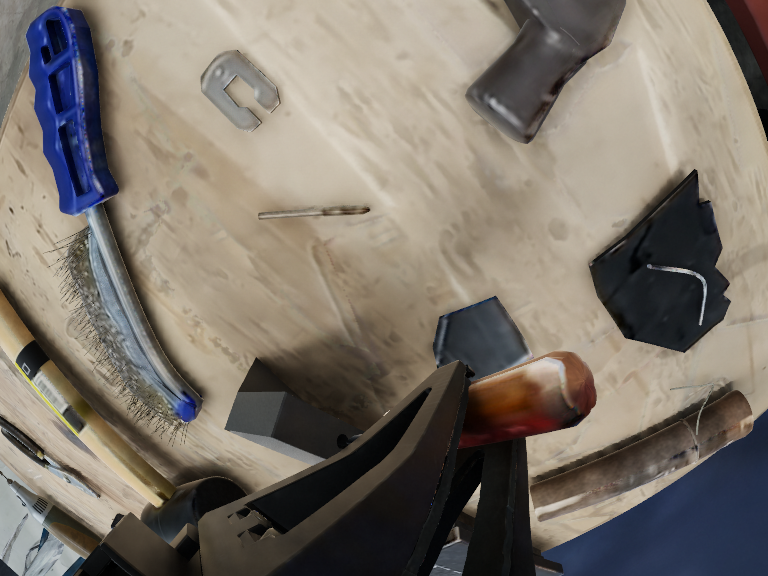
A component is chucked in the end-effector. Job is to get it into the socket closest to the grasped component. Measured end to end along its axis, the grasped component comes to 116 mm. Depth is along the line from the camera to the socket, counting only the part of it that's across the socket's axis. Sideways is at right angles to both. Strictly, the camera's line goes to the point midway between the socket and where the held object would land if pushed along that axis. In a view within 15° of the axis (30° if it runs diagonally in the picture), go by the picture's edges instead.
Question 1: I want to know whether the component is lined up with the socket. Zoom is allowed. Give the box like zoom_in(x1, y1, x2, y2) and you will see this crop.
zoom_in(280, 400, 380, 500)
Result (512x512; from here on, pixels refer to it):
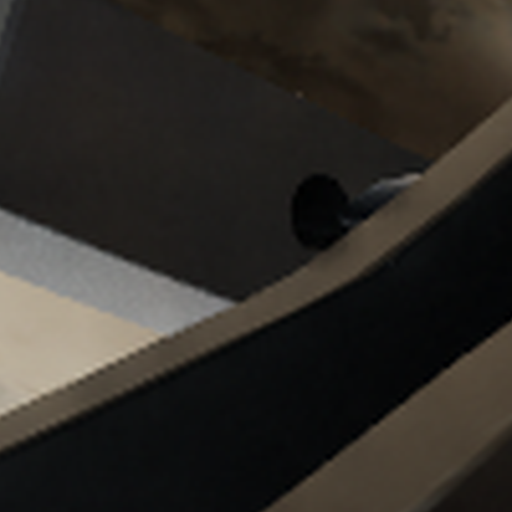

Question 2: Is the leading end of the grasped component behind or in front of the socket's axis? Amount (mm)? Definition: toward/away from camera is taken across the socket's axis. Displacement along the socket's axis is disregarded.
0.0 mm

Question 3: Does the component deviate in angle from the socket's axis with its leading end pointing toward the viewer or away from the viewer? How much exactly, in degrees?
Unclear from this view: probably between 4 degrees away and 34 degrees away. I'd look again from closer, or from another side.
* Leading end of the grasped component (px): (345, 214)
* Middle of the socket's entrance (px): (320, 213)
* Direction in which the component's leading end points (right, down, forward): [-0.50, 0.41, 0.76]
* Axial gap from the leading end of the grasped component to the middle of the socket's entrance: 3.0 mm
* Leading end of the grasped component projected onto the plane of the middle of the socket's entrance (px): (321, 212)
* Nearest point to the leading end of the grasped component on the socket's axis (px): (345, 215)
